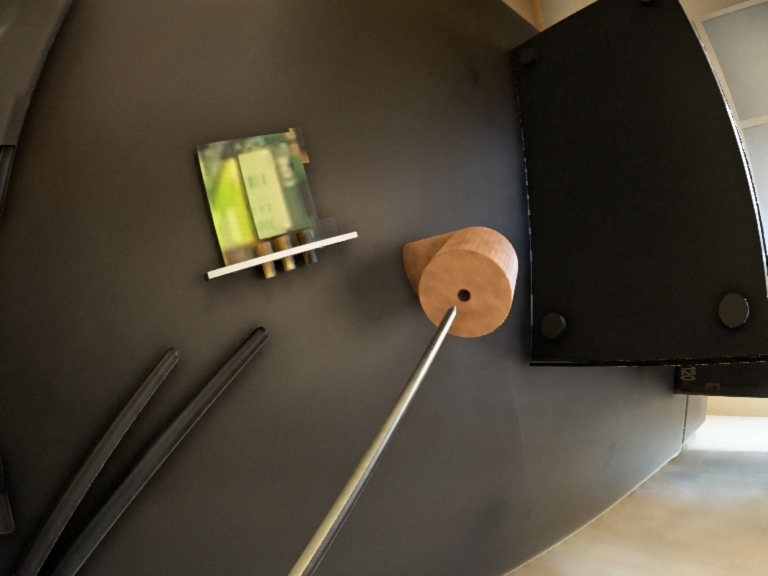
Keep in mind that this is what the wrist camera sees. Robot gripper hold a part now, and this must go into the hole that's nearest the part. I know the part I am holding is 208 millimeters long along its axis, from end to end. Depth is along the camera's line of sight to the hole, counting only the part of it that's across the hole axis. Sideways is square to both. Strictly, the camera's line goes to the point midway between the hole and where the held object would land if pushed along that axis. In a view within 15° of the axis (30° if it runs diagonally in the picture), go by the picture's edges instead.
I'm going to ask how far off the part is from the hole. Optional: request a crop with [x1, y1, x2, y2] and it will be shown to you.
[420, 250, 520, 350]
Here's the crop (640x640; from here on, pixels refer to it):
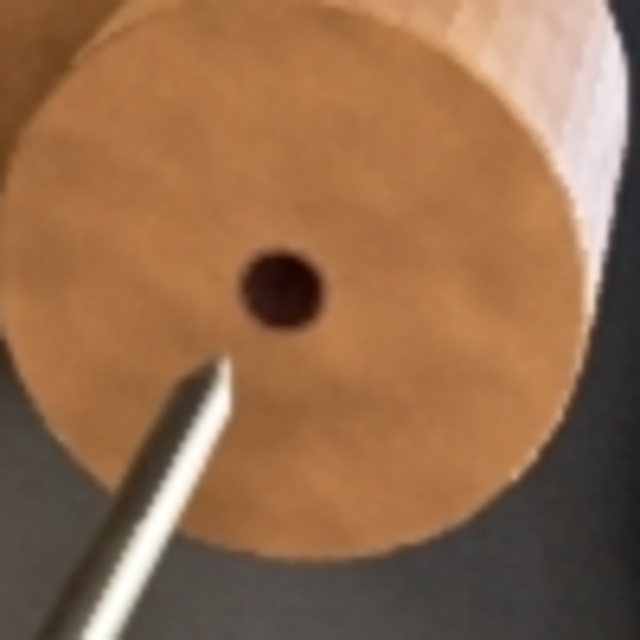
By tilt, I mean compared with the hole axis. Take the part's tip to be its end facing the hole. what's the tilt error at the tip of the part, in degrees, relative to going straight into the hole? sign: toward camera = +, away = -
+3°
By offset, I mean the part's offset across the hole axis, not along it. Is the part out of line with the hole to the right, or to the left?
left
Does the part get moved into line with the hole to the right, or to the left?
right
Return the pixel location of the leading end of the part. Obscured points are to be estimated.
[220, 360]
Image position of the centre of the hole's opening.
[282, 291]
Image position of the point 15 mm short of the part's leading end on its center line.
[163, 470]
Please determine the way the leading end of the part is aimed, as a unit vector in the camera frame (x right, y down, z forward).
[0.38, -0.41, 0.83]
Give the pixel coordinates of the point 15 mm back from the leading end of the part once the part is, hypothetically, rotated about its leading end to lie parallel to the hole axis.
[168, 459]
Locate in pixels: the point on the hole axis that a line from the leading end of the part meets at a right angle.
[246, 365]
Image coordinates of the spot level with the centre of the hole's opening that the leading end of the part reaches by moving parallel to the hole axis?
[258, 286]
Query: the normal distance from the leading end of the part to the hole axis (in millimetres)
1.7
